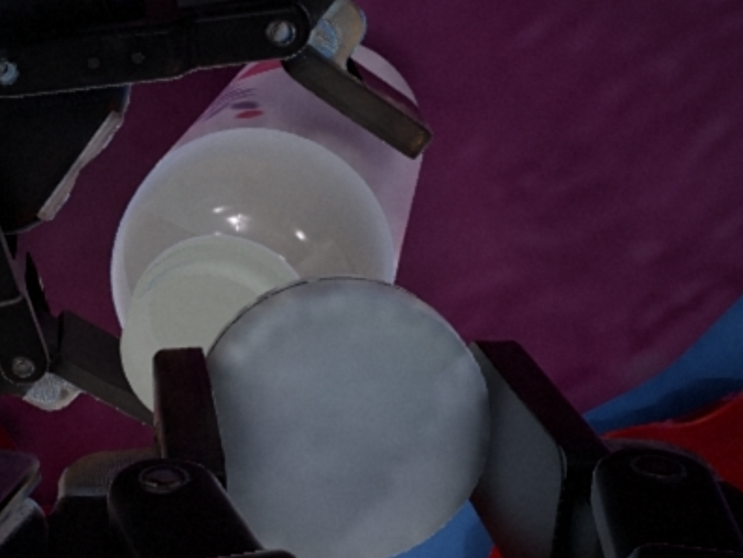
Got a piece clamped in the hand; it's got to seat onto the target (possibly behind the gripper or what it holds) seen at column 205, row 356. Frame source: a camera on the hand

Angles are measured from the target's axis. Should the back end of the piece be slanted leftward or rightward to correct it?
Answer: It should be slanted leftward.

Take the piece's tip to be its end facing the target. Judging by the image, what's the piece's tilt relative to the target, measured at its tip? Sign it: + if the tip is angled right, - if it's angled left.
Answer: -11°

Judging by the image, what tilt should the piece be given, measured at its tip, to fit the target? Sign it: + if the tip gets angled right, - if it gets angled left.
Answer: 11°

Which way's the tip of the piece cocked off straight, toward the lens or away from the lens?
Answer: Away

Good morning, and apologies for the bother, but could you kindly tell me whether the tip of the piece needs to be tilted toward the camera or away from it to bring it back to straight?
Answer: Toward

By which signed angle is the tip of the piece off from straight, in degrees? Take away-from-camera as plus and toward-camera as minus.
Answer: +11°

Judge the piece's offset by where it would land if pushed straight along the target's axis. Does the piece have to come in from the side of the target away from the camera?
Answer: No

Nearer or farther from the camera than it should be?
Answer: nearer

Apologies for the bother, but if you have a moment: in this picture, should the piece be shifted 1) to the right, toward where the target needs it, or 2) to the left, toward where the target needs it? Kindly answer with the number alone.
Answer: 2

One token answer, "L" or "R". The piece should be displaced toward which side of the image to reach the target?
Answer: L

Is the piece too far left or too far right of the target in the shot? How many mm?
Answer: Right, 22.4 mm
